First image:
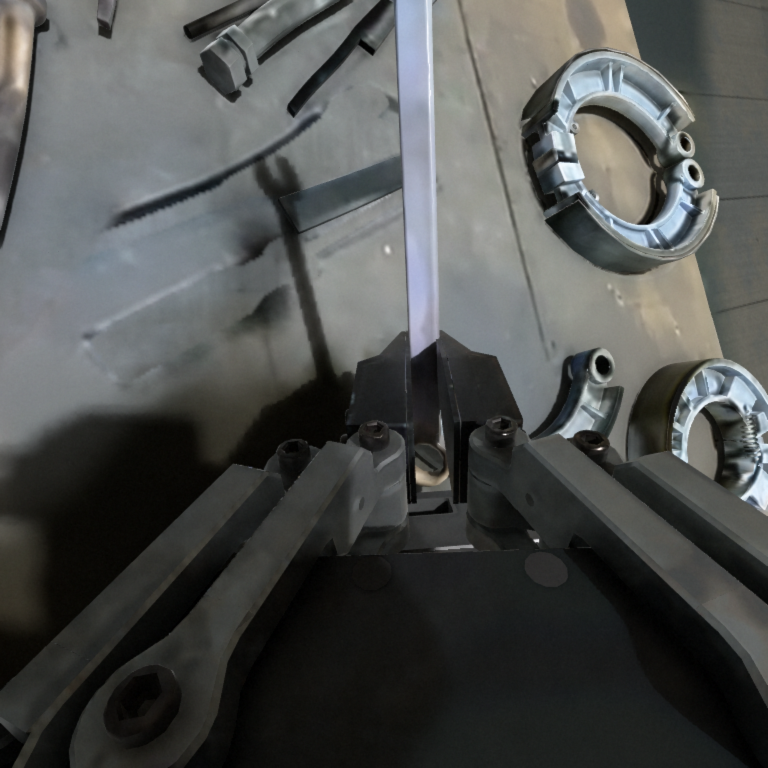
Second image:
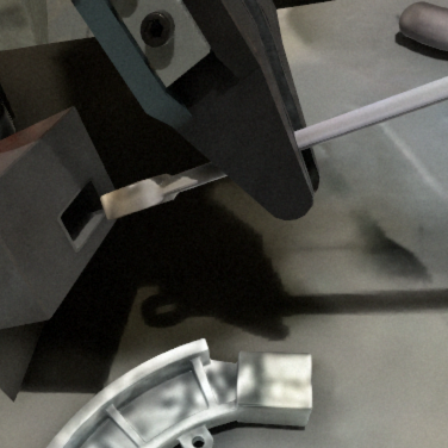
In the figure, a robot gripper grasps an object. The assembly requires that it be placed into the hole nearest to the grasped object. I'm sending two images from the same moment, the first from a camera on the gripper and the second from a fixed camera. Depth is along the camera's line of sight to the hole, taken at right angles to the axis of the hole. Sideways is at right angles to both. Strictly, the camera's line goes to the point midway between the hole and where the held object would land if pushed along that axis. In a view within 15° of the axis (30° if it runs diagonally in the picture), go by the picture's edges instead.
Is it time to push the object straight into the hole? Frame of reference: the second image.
No. Turn the object 21 deg counterclockwise, as seen from its rear end. Shift the object 2.5 mm away from the camera. Then slide it straight in.
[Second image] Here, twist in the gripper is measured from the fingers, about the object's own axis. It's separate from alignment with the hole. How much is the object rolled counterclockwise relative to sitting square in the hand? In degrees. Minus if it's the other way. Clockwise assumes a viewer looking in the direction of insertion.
-16
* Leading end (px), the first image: [426, 482]
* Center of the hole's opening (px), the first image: [419, 507]
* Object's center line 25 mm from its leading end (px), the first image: [424, 406]
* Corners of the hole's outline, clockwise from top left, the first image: [386, 501], [448, 497], [454, 512], [388, 517]
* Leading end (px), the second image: [108, 207]
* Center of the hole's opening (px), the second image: [84, 213]
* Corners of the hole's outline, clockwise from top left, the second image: [90, 178], [106, 210], [77, 250], [59, 217]
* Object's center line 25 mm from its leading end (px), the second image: [203, 174]
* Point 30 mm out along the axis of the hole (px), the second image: [192, 178]
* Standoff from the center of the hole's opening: 8.7 mm
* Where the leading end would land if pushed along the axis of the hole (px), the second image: [80, 217]
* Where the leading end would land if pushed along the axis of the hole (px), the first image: [427, 507]
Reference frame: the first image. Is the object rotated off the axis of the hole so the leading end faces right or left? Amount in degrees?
0 deg
